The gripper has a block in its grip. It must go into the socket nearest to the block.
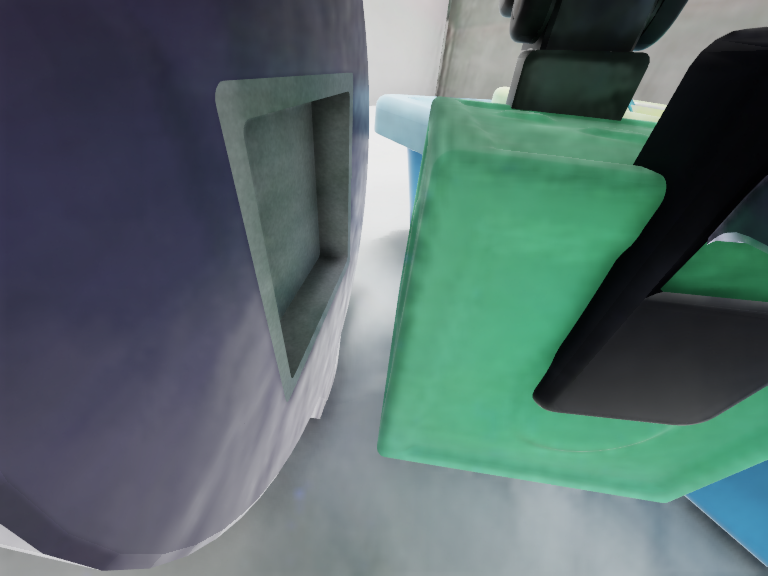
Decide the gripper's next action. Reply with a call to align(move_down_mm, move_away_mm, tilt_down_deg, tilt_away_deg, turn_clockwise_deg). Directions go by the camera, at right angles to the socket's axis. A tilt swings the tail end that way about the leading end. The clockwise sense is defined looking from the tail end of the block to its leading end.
align(-5.1, 15.9, 0, -1, 0)
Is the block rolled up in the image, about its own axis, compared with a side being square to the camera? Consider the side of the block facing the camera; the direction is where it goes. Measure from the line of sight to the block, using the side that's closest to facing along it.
no
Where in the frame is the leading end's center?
[405, 262]
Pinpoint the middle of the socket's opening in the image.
[322, 227]
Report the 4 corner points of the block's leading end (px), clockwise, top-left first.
[432, 94], [434, 150], [373, 457], [399, 285]
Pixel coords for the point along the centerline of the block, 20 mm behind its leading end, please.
[502, 277]
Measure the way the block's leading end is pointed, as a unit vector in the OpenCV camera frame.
[-0.99, -0.16, 0.04]
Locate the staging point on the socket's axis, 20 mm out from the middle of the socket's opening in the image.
[397, 238]
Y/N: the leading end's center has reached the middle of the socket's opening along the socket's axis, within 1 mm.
no
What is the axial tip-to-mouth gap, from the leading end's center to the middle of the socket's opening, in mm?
23
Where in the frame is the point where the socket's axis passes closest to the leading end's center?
[408, 240]
